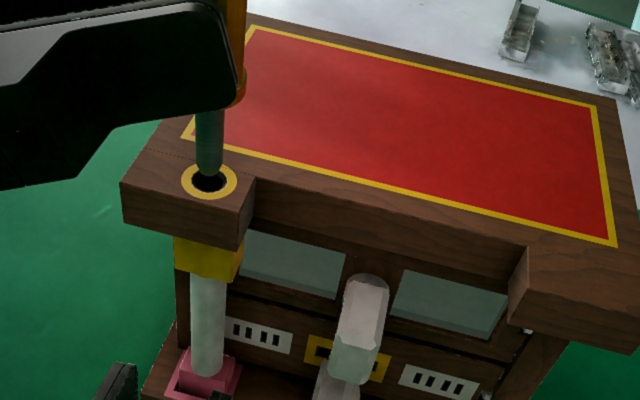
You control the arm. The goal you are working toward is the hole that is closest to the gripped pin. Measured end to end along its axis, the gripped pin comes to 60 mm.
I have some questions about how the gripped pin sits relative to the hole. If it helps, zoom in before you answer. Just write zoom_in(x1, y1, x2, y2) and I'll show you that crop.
zoom_in(120, 90, 280, 250)
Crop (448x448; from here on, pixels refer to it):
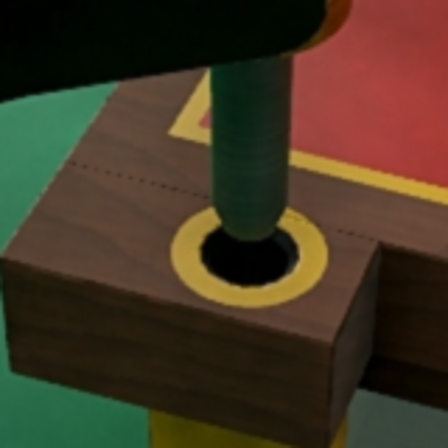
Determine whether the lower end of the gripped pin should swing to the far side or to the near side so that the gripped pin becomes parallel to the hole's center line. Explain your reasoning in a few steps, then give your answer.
Lower end at [249, 224]
10 mm back along its center line: [250, 136]
If it were straight, that would be at [251, 127]
The difference has a component of 7.7 px to the near side
At about 8.36 px/mm, that's 7.7 / 8.36 = 0.9 mm
Its upper end leans asin(0.9 / 10) = 5° that way, so its lower end points to the far side
Answer: near side
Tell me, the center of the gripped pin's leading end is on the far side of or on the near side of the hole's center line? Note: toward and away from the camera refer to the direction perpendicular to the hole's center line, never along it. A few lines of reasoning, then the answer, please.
Lower end at [249, 224], hole at [250, 252]
Gap along the axis ≈ 6.6 mm
Pushed straight in, it lands at [248, 283]
Its miss has a component of 31.1 px to the near side
Scale that way ≈ 8.26 px/mm
Offset = 31.1 / 8.26 = 3.8 mm
Answer: near side
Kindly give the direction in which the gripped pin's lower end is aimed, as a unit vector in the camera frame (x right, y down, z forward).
[-0.14, 0.64, 0.76]
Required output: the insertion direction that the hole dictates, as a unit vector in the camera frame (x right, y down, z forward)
[-0.13, 0.71, 0.69]
